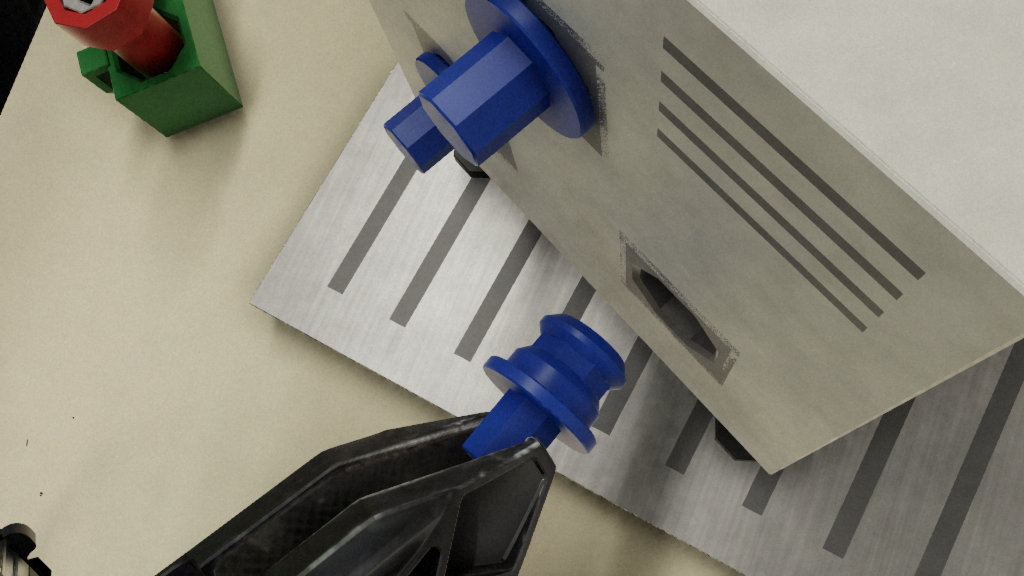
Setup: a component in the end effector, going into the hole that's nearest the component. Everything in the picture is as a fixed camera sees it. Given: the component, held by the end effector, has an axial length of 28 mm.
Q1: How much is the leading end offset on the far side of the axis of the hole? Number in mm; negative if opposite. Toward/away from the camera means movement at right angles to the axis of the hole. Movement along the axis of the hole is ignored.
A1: 0.8
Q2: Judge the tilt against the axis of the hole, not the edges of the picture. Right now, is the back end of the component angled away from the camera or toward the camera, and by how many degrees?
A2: Toward the camera, 6 degrees
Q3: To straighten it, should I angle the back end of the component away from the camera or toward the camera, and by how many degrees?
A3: Away from the camera, 6 degrees
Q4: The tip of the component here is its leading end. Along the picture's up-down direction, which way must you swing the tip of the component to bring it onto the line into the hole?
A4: Downward
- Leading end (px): (591, 341)
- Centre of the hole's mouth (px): (674, 313)
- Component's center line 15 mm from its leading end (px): (536, 408)
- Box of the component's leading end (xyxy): [552, 308, 631, 373]
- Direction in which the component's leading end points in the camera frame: [0.64, -0.74, 0.22]
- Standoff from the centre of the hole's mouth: 13.8 mm
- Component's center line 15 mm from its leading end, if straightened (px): (525, 398)
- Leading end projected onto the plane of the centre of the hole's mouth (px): (651, 289)
